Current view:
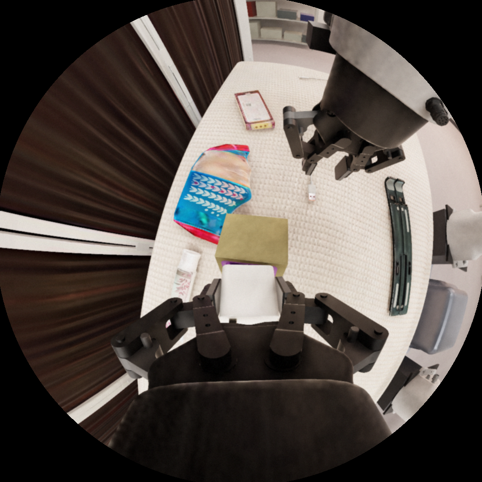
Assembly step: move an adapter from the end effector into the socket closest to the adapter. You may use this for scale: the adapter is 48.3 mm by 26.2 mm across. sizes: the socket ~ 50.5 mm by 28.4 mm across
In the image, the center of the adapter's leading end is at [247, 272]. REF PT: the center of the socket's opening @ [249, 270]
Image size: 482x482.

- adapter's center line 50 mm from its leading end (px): [248, 321]
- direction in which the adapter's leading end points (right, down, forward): [0.00, -0.74, 0.68]
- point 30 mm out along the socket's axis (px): [245, 296]
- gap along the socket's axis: 10.7 mm
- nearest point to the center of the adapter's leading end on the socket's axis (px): [247, 279]
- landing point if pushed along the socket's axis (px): [248, 262]

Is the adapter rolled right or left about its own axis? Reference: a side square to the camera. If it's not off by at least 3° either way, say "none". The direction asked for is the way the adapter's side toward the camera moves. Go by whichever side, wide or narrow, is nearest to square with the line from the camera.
right

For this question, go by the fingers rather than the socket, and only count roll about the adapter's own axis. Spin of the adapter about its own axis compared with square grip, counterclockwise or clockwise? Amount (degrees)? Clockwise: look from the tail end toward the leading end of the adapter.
clockwise, 5.7°

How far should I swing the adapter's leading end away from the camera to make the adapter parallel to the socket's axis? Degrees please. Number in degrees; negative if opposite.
-9.1

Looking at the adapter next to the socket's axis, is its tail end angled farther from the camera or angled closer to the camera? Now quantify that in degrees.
closer, 9.1°

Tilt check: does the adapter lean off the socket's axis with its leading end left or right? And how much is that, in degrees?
left, 8.9°

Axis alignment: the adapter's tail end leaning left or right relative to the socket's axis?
right

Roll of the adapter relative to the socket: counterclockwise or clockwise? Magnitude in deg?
clockwise, 5.2°

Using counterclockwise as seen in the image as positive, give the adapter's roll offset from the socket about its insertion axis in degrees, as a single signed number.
-5.2

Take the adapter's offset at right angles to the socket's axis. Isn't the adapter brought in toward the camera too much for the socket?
Yes

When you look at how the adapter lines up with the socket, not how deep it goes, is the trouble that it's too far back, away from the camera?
No
